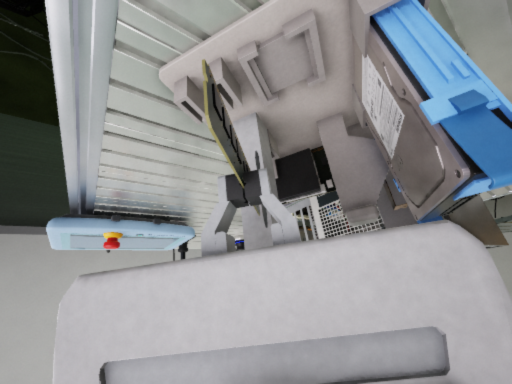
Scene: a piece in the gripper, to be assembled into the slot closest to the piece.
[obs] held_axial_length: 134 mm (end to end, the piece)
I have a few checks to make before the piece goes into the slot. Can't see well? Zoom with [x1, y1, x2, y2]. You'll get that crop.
[160, 120, 300, 260]
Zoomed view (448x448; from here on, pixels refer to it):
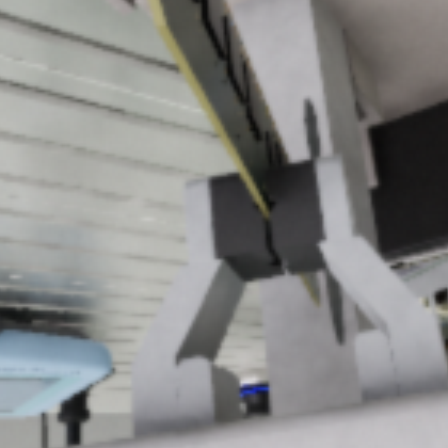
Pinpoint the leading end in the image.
x=313, y=257
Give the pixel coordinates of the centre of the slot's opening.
x=333, y=290
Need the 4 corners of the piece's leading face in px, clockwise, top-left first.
x=305, y=213, x=309, y=213, x=321, y=303, x=317, y=304
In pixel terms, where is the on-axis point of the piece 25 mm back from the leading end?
x=299, y=228
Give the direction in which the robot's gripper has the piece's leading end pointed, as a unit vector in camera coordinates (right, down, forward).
[0.15, 0.34, 0.93]
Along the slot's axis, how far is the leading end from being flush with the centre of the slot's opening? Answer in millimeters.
7 mm
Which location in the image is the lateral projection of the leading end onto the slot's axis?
x=323, y=283
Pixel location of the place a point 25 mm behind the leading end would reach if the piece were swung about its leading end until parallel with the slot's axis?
x=273, y=230
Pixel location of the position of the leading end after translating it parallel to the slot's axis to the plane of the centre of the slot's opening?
x=323, y=264
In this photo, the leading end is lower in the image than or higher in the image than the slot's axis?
higher
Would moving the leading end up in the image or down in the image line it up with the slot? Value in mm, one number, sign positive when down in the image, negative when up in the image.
8
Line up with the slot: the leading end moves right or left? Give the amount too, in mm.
3 mm right
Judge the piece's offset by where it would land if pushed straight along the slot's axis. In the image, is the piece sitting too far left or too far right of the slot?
Left
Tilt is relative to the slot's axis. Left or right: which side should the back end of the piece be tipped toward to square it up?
Left
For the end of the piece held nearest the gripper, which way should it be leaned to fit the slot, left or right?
left
